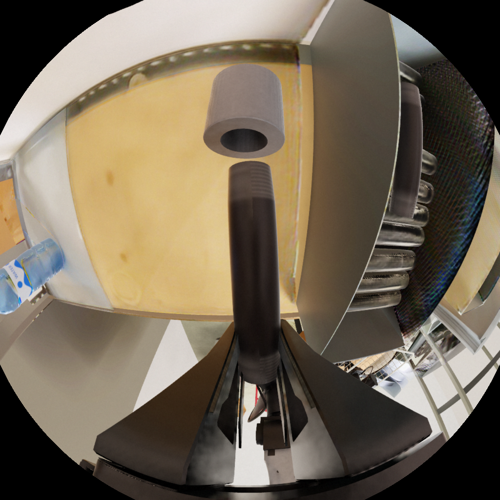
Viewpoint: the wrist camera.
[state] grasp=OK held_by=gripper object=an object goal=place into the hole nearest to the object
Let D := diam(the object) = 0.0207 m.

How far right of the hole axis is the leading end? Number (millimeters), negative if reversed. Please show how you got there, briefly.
Leading end at [249, 170], hole at [243, 141]
Gap along the axis ≈ 20.8 mm
Pushed straight in, it lands at [250, 133]
Its miss has a component of 6.5 px right
Scale that way ≈ 1.97 px/mm
Offset = 6.5 / 1.97 = 3.3 mm
Answer: 3.3
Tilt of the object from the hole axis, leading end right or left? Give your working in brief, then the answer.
Leading end at [249, 170]
50 mm back along its center line: [255, 281]
If it were straight, that would be at [246, 281]
The difference has a component of 8.8 px right
At about 2.31 px/mm, that's 8.8 / 2.31 = 3.8 mm
Its rear end leans asin(3.8 / 50) = 4° that way, so its leading end points left
Answer: left
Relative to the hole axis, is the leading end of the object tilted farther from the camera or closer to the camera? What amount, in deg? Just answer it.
farther, 2°
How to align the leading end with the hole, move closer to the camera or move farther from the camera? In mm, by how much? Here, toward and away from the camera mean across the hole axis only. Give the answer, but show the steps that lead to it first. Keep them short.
Leading end at [249, 170], hole at [243, 141]
Gap along the axis ≈ 20.8 mm
Pushed straight in, it lands at [250, 133]
Its miss has a component of 8.4 px closer to the camera
Scale that way ≈ 1.01 px/mm
Offset = 8.4 / 1.01 = 8.3 mm
Answer: farther, 8.3 mm
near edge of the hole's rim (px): [244, 128]
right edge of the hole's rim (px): [267, 142]
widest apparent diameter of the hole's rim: 47 px
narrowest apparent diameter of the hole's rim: 24 px
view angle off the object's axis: 65°
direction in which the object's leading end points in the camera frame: [-0.05, -1.00, 0.01]
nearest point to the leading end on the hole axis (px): [242, 176]
